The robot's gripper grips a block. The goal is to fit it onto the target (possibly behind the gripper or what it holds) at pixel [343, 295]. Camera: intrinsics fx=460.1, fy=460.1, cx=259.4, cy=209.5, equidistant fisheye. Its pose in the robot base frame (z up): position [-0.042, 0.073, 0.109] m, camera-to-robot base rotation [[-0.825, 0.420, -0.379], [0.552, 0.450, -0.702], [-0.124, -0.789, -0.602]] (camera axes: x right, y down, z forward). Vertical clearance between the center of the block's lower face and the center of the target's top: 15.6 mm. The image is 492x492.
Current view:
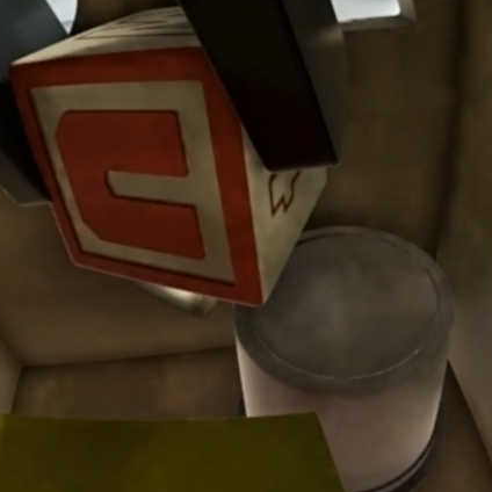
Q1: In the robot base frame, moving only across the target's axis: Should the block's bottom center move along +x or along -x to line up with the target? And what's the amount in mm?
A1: -x, 15.0 mm
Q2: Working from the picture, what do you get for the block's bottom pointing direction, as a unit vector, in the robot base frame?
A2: [0.06, 0.06, -1.00]
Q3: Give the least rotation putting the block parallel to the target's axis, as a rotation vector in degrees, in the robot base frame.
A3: [-3, 4, 0]
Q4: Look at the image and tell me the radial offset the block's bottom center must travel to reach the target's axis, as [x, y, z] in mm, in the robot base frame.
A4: [-15.0, 13.6, 0.0]
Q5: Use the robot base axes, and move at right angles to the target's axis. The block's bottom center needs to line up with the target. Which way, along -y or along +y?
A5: +y
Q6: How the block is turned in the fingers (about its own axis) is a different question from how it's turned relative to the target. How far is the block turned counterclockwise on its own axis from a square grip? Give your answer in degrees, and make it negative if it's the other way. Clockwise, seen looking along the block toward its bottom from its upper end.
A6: -5.4
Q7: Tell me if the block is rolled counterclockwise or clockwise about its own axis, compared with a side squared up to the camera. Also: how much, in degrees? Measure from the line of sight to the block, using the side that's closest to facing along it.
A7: clockwise, 32.8°
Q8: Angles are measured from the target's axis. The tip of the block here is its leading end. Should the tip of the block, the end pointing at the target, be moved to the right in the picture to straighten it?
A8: Yes
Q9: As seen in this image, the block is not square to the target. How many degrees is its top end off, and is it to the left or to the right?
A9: 1.6 degrees, to the right
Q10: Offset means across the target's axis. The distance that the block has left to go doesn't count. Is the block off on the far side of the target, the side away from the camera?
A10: Yes
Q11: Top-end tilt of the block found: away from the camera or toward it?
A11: The top end is tilted 4.6° away from the camera.
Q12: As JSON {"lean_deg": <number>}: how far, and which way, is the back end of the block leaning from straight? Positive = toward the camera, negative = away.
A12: {"lean_deg": -4.6}
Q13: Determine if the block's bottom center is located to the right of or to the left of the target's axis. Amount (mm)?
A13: left, 19.8 mm
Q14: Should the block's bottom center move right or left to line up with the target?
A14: right
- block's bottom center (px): (206, 223)
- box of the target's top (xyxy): [231, 223, 455, 394]
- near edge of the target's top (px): (368, 392)
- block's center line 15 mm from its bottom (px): (188, 130)
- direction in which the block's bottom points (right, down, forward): [0.10, 0.84, 0.54]
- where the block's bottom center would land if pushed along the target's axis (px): (224, 293)
